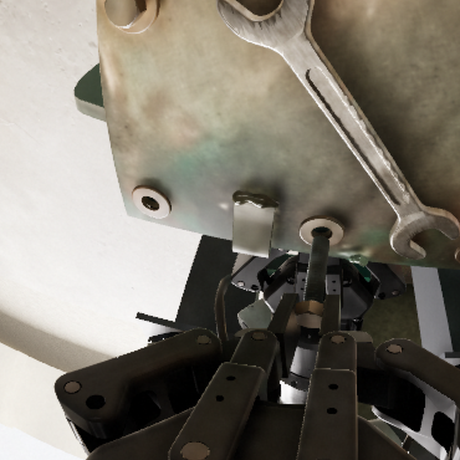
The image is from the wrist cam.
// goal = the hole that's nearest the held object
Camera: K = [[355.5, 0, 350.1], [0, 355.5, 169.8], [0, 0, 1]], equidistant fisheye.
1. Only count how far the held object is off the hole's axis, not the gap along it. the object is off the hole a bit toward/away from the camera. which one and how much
away, 2 mm
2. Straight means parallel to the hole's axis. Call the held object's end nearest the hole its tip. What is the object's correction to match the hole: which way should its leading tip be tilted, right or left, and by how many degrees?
Left, 3 degrees
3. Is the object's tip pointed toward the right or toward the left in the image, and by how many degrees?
Toward the right, 3°
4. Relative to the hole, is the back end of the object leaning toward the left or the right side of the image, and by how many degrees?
Toward the left side, 3 degrees
